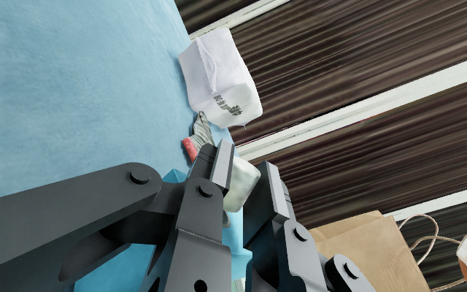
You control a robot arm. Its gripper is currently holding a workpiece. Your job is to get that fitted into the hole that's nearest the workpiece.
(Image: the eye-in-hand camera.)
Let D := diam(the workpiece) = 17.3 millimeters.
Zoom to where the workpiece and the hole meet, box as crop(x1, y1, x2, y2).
crop(170, 130, 290, 250)
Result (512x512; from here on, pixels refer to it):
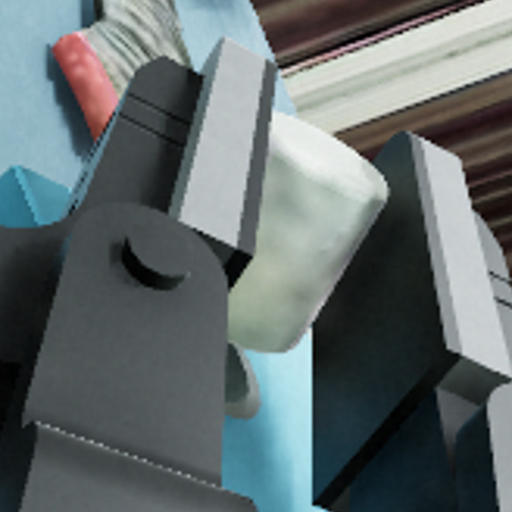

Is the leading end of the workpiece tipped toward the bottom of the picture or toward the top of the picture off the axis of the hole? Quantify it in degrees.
Down, 17°

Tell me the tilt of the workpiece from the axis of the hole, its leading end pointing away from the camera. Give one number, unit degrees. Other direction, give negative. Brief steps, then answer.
If it were straight, the workpiece would be seen about 72° from end-on
It's seen about 66° from end-on
Its back end leans 72 - 66 = 6° nearer to the camera, so its leading end points further from the camera
=> 6

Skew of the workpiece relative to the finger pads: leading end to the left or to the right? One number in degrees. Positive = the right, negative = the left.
0
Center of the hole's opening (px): (194, 335)
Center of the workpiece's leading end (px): (230, 307)
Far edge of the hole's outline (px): (215, 318)
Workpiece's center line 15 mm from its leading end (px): (294, 198)
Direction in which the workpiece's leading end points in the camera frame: [-0.48, 0.85, 0.19]
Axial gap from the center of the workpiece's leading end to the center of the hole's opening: 5.5 mm
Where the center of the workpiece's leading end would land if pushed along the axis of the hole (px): (194, 338)
